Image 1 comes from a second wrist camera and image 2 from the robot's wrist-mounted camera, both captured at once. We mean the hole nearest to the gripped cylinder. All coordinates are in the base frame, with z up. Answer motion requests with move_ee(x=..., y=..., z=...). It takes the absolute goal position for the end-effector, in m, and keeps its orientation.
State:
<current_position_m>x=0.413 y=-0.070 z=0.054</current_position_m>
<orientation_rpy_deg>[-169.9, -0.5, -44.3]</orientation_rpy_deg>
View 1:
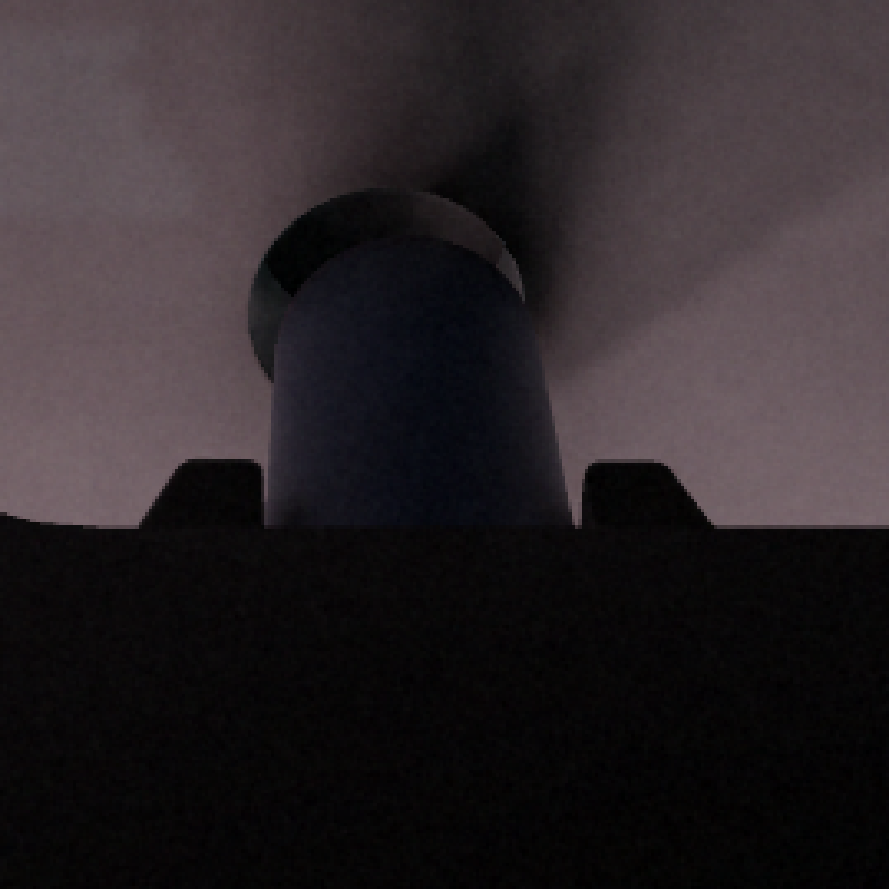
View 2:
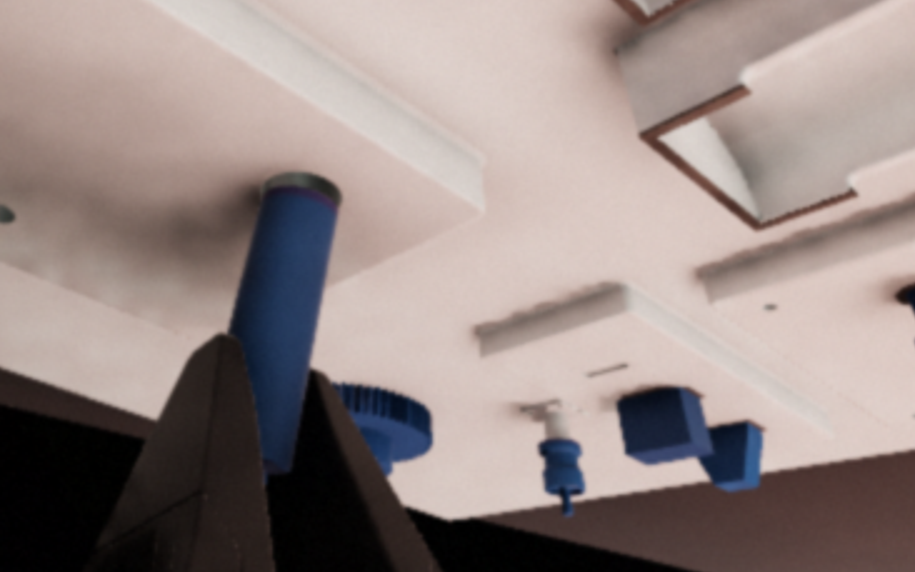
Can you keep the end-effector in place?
move_ee(x=0.413, y=-0.070, z=0.054)
